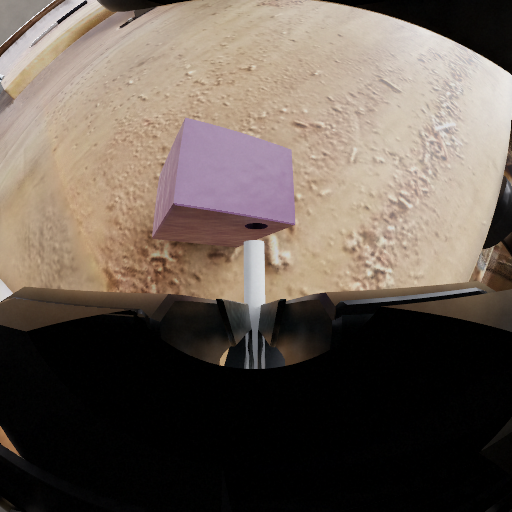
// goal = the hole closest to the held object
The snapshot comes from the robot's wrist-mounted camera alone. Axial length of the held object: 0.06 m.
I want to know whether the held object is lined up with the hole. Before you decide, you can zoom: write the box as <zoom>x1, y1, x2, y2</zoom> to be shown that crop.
<zoom>170, 190, 320, 340</zoom>
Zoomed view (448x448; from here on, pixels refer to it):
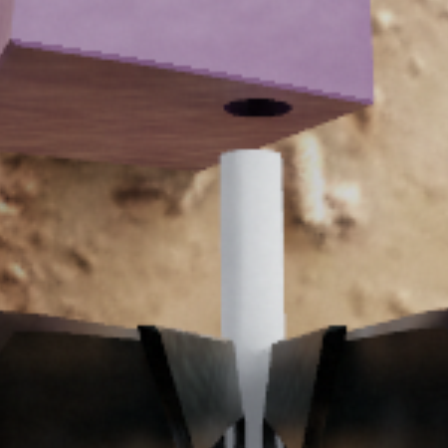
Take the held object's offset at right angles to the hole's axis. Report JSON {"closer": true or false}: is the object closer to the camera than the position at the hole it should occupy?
{"closer": true}
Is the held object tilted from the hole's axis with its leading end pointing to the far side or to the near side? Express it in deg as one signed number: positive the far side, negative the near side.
1
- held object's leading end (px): (250, 156)
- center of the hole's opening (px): (257, 108)
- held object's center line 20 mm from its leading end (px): (252, 314)
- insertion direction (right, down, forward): [0.00, -0.99, 0.16]
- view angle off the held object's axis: 77°
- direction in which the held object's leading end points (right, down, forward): [-0.01, -0.98, 0.17]
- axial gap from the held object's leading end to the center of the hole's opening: 7.3 mm
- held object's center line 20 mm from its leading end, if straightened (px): (250, 314)
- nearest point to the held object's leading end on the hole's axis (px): (257, 161)
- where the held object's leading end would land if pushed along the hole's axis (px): (250, 102)
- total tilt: 1°
